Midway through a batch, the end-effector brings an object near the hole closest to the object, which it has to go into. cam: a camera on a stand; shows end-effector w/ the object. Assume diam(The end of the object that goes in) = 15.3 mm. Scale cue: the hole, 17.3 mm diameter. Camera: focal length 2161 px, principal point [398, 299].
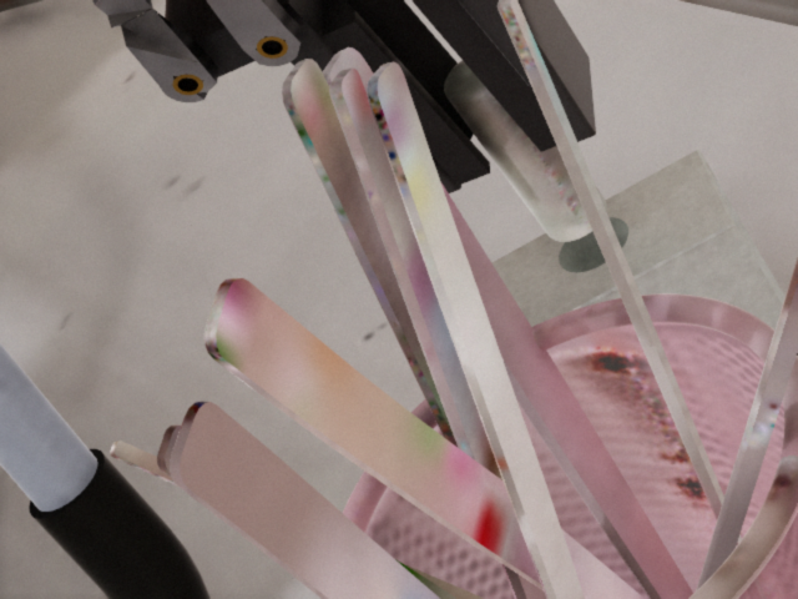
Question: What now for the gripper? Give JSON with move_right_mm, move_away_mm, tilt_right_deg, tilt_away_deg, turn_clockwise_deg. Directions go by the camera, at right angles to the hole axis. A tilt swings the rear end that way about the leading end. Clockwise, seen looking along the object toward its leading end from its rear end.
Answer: {"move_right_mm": -0.2, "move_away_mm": 0.3, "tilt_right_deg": 1, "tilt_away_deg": 4, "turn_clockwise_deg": 0}
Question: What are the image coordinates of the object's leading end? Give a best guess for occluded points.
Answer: [579, 221]
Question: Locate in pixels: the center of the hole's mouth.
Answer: [593, 244]
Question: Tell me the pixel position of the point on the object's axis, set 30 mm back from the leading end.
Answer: [516, 127]
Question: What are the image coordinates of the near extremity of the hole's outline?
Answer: [605, 263]
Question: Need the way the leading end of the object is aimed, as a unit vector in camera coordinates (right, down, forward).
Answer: [0.50, 0.64, 0.59]
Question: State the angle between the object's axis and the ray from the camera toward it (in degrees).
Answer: 52.8°
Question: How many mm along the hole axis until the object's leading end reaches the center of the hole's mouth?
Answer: 7.5 mm
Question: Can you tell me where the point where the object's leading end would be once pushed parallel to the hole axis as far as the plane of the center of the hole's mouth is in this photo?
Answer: [594, 244]
